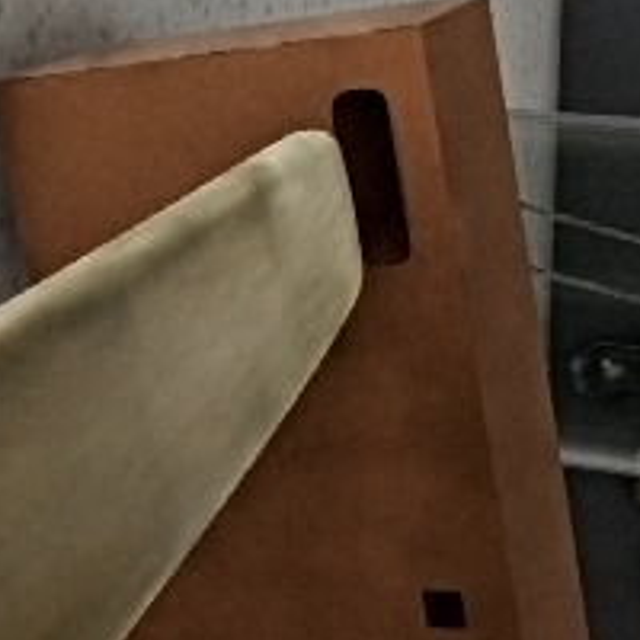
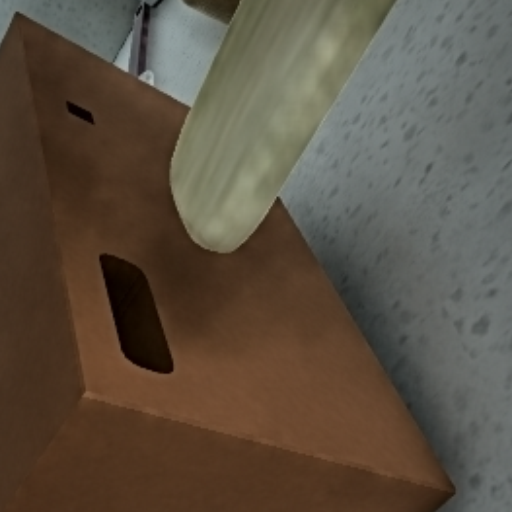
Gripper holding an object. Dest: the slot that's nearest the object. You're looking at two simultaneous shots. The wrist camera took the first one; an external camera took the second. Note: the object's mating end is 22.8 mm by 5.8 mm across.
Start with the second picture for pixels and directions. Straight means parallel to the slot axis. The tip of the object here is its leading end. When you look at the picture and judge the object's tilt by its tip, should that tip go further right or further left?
The tip should go further left.
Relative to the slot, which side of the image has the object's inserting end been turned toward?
Right
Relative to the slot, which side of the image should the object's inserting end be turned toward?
Left
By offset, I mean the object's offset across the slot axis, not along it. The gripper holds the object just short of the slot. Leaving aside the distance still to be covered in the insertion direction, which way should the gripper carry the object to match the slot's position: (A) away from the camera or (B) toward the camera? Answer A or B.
A
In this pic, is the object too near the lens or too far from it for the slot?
Too near
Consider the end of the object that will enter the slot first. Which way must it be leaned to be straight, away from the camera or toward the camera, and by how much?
Toward the camera, 5°
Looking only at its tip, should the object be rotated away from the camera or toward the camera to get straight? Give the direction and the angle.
Toward the camera, 5°
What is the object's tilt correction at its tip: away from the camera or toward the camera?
The tip needs 5° toward the camera.
